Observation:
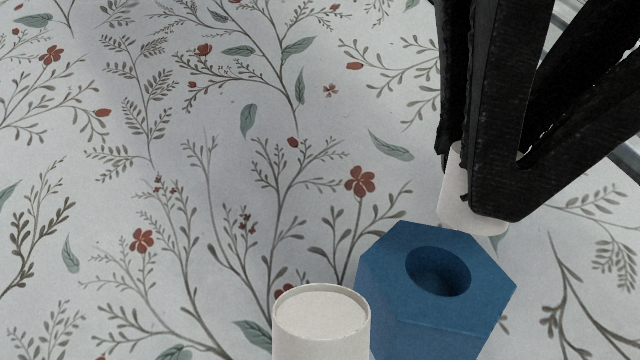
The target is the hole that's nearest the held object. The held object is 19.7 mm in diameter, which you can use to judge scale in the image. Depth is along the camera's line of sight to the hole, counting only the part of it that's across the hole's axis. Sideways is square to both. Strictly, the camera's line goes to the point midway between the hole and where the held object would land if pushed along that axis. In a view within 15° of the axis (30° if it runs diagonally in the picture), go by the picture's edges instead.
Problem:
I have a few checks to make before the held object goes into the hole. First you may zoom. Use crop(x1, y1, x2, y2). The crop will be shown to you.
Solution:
crop(380, 160, 550, 330)
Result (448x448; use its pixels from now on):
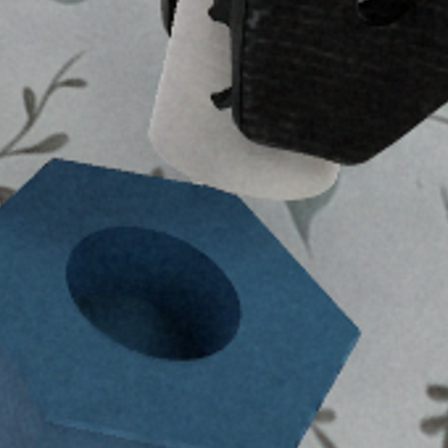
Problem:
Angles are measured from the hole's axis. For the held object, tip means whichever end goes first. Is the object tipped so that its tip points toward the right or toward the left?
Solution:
Its tip points toward the right.
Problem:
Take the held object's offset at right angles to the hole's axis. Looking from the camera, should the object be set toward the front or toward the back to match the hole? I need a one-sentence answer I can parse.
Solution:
It should be set toward the front.
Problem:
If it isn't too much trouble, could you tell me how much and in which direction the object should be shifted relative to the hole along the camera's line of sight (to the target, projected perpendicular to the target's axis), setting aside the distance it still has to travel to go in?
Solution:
4.9 mm toward the camera
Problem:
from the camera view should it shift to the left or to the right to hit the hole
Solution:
to the left
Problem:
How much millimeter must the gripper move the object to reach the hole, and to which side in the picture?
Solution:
3.3 mm to the left
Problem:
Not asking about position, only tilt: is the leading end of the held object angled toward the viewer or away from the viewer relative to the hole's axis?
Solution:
Toward
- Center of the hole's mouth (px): x=152, y=289
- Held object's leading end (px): x=240, y=151
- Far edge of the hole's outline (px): x=174, y=236
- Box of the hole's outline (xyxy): [65, 226, 240, 360]
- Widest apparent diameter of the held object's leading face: 192 px
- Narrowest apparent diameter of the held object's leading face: 81 px
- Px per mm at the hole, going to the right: 9.0
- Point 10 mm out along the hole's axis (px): x=175, y=229
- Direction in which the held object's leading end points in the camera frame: [-0.07, 0.90, 0.43]
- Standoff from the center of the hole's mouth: 19.7 mm
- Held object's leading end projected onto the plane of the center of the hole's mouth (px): x=189, y=274
